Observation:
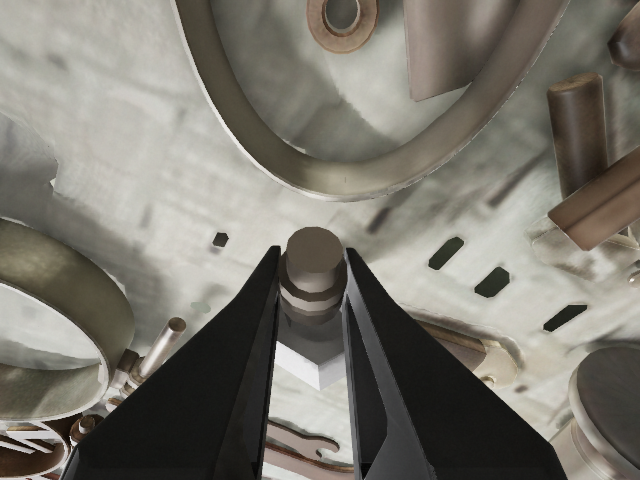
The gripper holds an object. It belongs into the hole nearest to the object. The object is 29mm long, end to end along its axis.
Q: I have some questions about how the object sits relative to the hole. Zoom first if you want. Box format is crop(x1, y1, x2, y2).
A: crop(200, 190, 390, 380)
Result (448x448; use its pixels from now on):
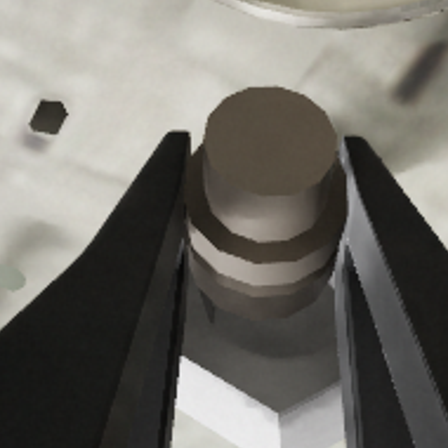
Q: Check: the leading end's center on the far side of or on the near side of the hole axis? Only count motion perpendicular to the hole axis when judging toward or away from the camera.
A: far side
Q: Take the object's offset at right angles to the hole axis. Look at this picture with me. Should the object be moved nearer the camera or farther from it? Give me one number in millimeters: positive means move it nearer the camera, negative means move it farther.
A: +2.9 mm
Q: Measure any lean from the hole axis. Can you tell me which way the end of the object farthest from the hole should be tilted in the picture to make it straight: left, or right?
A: Left
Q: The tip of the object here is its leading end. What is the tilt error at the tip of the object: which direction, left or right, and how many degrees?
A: Left, 4.9°
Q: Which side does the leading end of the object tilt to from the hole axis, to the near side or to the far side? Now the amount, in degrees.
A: 5.9 deg to the far side
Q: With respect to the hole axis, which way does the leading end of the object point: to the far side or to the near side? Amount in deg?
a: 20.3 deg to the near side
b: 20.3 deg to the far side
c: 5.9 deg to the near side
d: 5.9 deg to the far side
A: d
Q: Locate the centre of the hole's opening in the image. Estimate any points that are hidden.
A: (282, 280)
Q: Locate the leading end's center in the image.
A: (261, 250)
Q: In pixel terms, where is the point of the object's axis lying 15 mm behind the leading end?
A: (266, 198)
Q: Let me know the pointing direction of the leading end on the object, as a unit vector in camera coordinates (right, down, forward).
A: [-0.07, 0.59, 0.81]
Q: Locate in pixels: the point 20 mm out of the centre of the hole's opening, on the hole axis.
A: (278, 201)
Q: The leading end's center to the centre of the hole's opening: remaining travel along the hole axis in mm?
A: 4.0 mm
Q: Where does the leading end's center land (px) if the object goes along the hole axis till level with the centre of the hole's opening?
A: (262, 264)
